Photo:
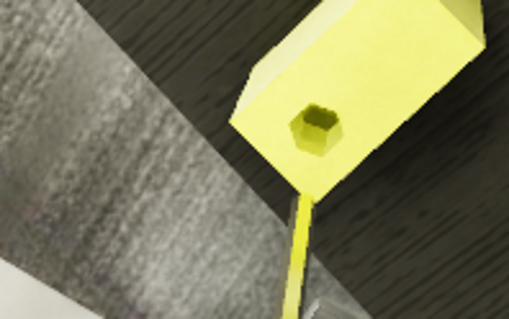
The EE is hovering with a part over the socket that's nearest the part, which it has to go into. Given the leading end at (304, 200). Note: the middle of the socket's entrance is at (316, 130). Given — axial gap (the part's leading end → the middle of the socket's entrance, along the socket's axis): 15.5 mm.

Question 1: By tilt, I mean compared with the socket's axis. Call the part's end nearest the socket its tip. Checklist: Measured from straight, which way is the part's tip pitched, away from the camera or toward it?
The tip is pitched 8° toward the camera.
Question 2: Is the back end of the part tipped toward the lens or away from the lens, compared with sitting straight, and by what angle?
Away from the lens, 8°
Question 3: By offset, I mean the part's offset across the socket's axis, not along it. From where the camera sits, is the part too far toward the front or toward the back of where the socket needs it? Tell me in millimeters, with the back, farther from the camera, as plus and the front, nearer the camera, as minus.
+8.6 mm
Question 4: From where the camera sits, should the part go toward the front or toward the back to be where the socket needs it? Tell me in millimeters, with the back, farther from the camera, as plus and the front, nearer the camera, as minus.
-8.6 mm
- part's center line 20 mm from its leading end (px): (293, 257)
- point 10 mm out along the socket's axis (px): (312, 146)
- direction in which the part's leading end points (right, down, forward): [0.09, -0.33, 0.94]
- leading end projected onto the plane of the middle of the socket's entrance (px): (311, 172)
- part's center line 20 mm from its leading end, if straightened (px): (294, 242)
